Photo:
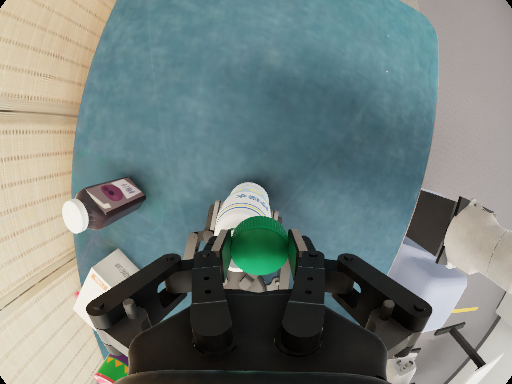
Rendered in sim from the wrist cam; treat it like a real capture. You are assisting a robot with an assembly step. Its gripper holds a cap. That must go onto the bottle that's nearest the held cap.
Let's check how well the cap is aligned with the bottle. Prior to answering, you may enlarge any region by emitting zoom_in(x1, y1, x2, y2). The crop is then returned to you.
zoom_in(180, 150, 330, 300)
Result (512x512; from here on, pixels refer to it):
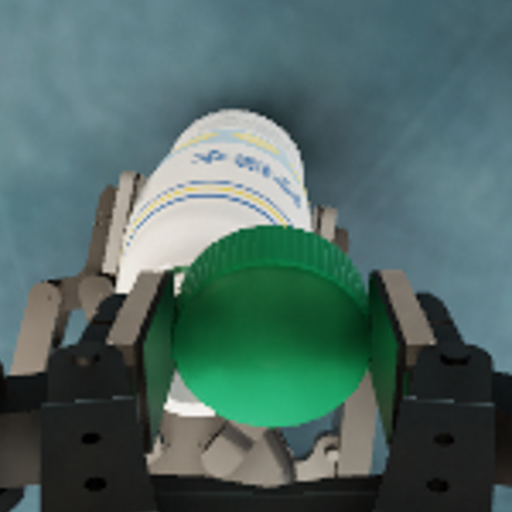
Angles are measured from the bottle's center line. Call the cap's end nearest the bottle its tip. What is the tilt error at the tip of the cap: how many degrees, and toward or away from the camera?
6° toward the camera
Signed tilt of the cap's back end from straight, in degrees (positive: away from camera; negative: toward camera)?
+6°
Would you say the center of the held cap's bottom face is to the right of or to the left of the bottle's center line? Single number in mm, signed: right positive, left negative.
16.8
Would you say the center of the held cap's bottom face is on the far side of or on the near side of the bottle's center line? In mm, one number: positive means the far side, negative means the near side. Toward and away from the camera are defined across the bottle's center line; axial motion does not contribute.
-21.2
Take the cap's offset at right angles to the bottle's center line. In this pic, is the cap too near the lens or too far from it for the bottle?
Too near
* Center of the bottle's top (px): x=191, y=359
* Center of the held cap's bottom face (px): x=272, y=310
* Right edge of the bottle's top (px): x=261, y=369
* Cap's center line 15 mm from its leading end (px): x=272, y=347
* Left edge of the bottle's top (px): x=122, y=347
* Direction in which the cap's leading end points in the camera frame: [0.02, -0.31, 0.95]
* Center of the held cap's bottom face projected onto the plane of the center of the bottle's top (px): x=272, y=291
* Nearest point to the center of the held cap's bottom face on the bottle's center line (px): x=186, y=381
